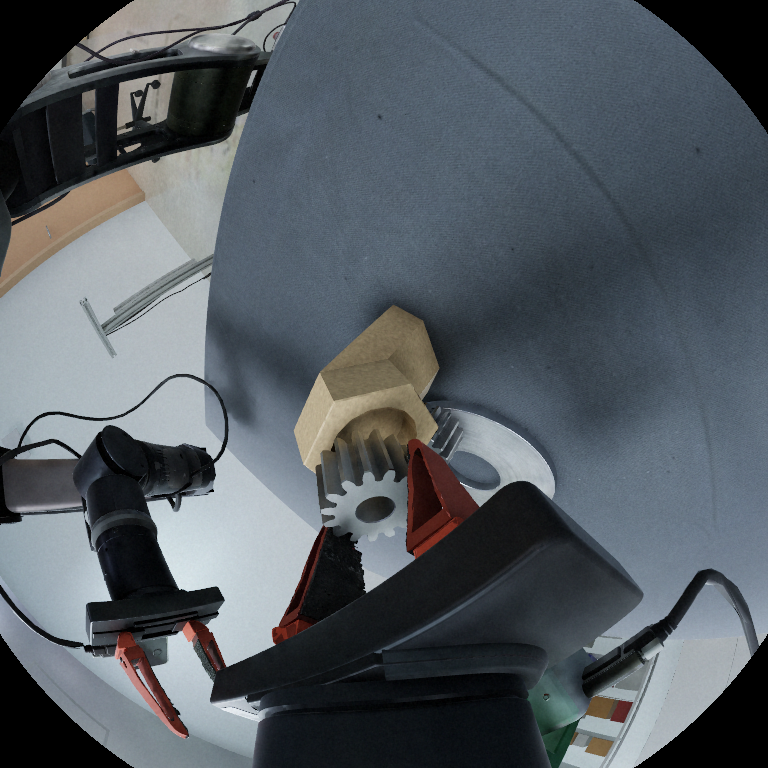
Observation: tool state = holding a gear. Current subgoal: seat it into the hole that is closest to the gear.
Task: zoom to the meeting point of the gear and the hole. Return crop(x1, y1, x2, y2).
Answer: crop(220, 330, 450, 560)
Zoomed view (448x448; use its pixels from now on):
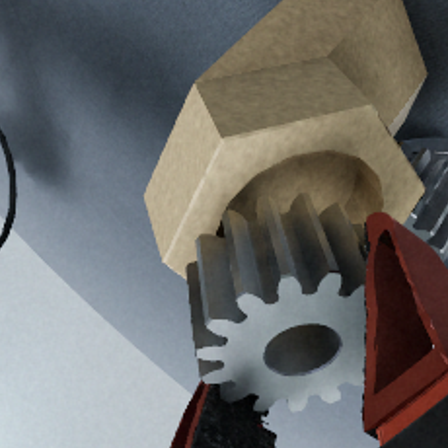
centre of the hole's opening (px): [303, 226]
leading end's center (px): [279, 268]
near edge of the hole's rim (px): [272, 164]
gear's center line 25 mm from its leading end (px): [302, 350]
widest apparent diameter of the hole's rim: 178 px
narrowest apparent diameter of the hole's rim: 124 px
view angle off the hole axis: 46.6 degrees
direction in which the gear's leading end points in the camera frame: [-0.23, -0.44, 0.87]
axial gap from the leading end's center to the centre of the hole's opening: 9.4 mm
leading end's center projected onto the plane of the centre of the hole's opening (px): [265, 242]
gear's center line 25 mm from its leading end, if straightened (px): [322, 350]

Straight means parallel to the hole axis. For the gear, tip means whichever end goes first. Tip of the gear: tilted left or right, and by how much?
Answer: Right by 7.5°

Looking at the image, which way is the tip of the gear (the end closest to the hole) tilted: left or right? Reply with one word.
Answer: right

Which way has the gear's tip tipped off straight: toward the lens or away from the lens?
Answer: Away from the lens, by 7.2°.

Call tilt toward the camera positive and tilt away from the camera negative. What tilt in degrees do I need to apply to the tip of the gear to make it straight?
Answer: +7.2°
